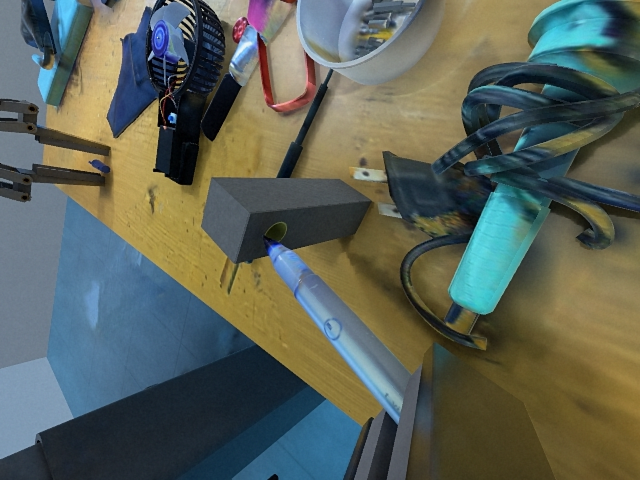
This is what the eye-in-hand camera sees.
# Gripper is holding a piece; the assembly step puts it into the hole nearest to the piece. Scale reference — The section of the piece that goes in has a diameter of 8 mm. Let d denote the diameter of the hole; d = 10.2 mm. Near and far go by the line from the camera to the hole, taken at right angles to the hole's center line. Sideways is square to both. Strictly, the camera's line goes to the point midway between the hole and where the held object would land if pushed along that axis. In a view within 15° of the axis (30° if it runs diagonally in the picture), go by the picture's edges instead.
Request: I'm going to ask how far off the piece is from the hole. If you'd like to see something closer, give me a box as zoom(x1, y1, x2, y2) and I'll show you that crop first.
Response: zoom(190, 200, 310, 320)
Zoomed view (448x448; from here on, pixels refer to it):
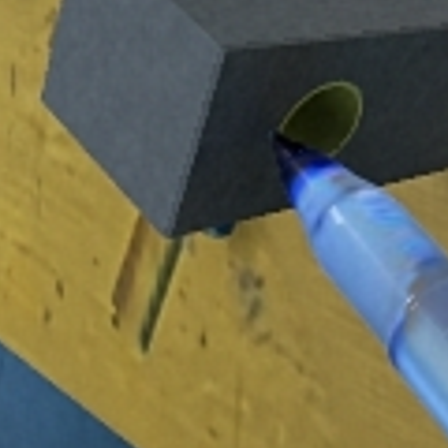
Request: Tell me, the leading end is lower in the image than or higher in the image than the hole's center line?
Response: Lower
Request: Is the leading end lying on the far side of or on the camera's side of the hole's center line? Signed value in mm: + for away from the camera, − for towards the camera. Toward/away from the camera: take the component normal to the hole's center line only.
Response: -5.4
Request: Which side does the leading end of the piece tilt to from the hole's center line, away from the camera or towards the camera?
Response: Away
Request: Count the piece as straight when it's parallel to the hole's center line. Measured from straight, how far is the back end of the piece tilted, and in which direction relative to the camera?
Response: 6°, toward the camera
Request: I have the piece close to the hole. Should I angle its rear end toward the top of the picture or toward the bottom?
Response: Top
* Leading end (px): (271,132)
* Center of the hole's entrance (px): (319,127)
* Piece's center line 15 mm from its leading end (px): (353,226)
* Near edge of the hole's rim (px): (298,106)
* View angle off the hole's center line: 56°
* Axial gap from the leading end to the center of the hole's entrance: 0.1 mm
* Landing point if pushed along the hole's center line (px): (271,132)
